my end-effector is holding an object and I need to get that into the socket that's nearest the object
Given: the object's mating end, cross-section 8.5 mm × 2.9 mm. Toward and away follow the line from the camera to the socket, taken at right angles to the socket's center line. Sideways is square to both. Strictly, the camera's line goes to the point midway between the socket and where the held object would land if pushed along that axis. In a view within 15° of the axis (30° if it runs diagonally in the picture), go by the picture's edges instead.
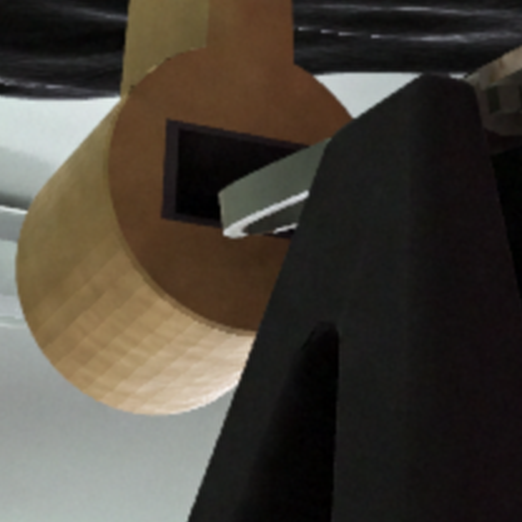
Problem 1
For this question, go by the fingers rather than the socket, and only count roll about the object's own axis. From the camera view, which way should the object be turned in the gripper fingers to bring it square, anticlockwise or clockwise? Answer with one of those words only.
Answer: clockwise
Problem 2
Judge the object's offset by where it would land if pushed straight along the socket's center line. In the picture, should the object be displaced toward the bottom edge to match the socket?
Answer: No
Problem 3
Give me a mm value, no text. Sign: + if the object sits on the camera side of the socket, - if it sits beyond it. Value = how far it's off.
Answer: 5.9
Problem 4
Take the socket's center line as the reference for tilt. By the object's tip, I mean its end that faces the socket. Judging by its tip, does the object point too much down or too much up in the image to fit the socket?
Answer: up
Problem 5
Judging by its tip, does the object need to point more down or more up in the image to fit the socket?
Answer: down
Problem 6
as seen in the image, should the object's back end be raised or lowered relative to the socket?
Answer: it should be raised.
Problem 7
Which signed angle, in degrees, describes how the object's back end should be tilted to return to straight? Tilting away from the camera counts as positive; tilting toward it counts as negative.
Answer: +8°
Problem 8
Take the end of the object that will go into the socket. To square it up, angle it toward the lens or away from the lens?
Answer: Toward the lens
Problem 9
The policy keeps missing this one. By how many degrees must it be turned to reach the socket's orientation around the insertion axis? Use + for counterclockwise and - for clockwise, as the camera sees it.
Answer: -13°
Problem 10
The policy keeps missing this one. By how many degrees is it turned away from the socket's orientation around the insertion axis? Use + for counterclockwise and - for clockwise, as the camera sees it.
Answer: 13°
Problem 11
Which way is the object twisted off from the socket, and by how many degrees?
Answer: Counterclockwise, 13°
